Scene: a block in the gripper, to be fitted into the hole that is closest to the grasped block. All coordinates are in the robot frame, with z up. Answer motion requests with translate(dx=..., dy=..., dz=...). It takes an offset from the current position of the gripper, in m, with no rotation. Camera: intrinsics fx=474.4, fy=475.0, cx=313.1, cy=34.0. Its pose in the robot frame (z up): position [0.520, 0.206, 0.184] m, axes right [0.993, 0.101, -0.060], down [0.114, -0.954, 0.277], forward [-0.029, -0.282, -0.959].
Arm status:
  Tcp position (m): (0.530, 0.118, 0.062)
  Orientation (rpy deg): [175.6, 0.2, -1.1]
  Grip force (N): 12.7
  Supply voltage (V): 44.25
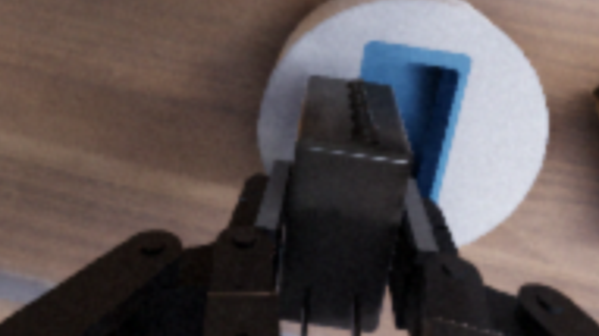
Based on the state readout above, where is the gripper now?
(0.530, 0.118, 0.062)
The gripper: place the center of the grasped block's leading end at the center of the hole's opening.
translate(dx=0.021, dy=0.005, dz=-0.005)
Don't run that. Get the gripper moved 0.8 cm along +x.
translate(dx=0.008, dy=0.000, dz=0.000)
